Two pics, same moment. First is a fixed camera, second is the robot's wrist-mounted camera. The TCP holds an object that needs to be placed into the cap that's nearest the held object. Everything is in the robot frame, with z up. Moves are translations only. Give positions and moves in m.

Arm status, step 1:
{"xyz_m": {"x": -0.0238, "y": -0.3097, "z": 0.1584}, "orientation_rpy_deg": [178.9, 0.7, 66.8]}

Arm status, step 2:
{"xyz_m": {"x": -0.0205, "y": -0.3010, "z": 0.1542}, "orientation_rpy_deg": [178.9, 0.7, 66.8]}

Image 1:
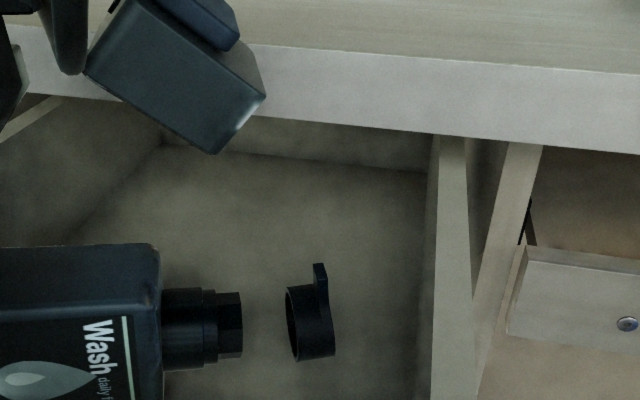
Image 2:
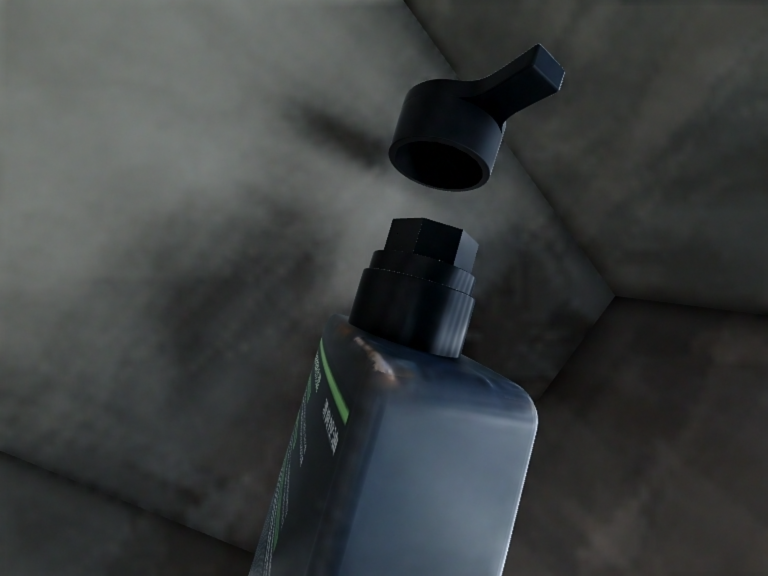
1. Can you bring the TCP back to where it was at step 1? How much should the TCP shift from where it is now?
{"x": -0.0033, "y": -0.0087, "z": 0.0042}
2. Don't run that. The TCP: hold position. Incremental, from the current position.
{"x": 0.0000, "y": 0.0000, "z": 0.0000}
